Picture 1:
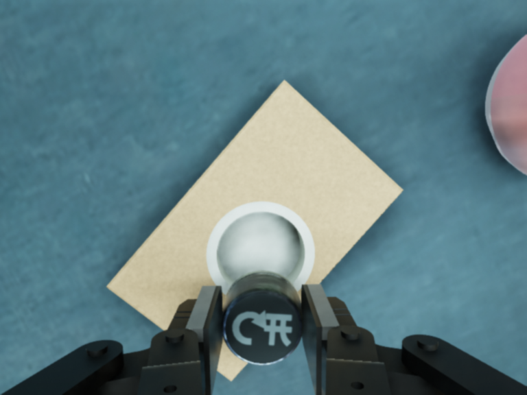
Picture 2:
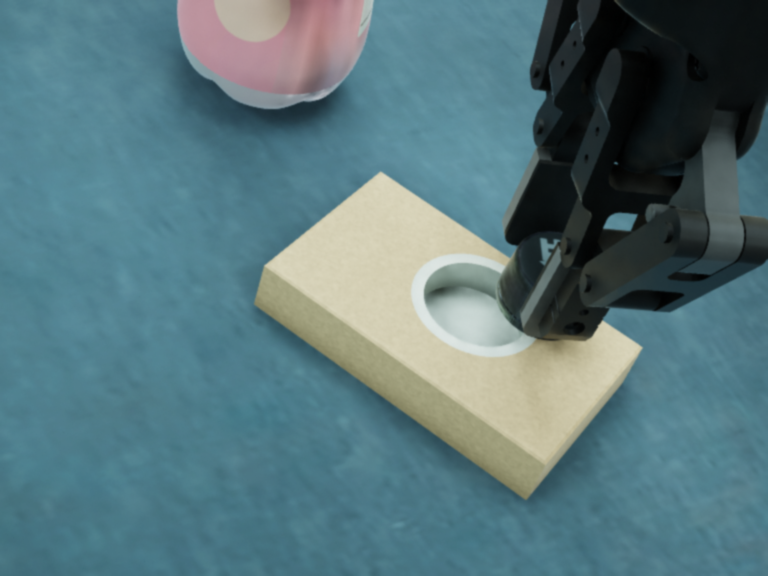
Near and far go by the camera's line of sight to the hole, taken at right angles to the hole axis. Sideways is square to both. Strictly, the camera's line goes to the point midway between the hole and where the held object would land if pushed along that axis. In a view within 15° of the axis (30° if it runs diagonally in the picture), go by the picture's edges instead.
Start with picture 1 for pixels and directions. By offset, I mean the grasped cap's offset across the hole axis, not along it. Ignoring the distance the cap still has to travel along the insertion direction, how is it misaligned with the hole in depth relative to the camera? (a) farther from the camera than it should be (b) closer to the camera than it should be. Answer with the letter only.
a
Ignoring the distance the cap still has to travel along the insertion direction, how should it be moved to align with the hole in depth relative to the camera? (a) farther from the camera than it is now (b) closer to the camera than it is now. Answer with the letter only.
b
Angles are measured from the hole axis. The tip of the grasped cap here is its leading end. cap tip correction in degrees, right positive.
-5
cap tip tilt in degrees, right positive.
5
